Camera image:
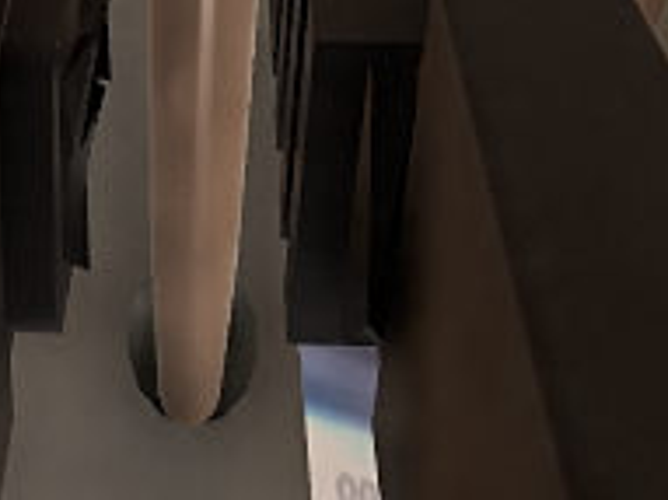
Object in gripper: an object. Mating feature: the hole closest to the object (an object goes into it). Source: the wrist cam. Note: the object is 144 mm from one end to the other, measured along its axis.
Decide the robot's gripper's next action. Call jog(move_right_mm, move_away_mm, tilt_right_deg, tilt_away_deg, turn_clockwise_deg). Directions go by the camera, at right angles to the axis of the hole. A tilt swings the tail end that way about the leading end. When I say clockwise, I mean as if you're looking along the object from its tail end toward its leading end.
jog(-0.2, 5.4, 1, -8, 0)
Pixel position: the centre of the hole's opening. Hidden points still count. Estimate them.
(191,337)
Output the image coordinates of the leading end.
(189,397)
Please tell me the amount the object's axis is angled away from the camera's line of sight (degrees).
27.8
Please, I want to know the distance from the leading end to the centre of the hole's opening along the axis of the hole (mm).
2
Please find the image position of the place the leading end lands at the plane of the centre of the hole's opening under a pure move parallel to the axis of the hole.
(188,407)
